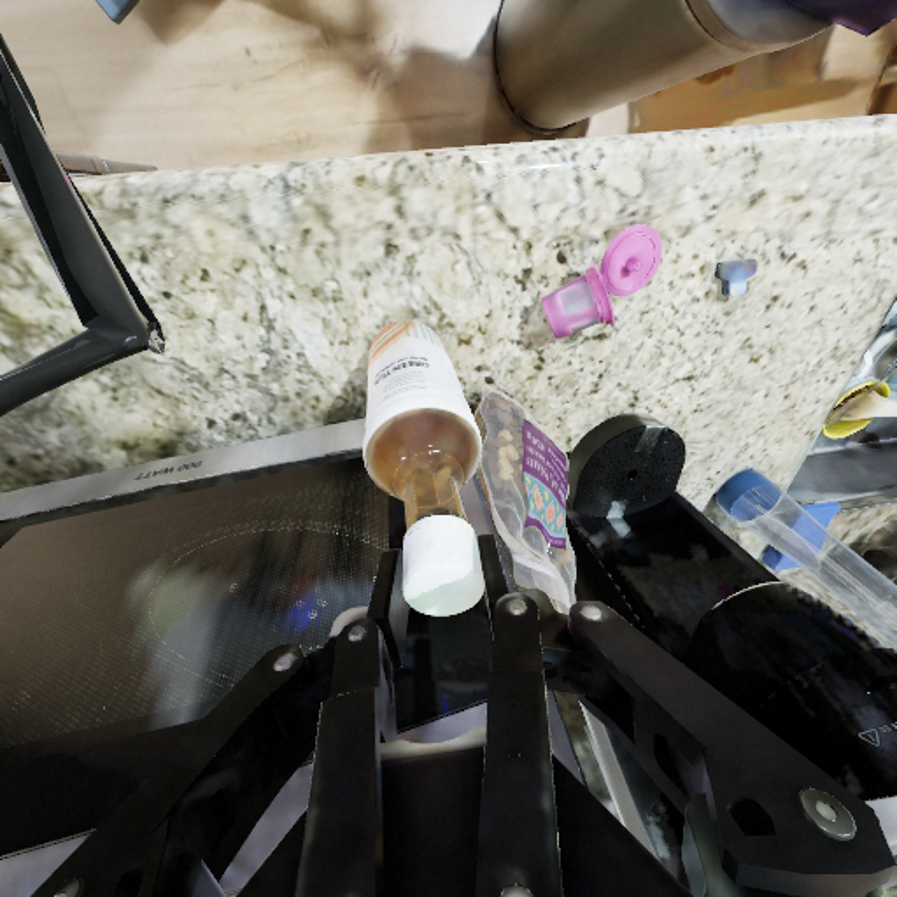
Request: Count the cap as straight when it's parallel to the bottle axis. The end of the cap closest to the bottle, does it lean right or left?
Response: It leans right.
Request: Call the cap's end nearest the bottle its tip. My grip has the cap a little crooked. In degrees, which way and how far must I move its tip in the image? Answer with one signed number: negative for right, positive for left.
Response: 6°
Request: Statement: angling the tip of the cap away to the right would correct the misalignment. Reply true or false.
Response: false
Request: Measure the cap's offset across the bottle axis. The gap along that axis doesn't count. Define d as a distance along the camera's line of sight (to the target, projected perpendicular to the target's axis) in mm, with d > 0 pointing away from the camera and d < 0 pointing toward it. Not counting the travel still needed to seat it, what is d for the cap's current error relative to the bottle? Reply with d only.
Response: 4.0
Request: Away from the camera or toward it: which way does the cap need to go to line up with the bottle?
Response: toward
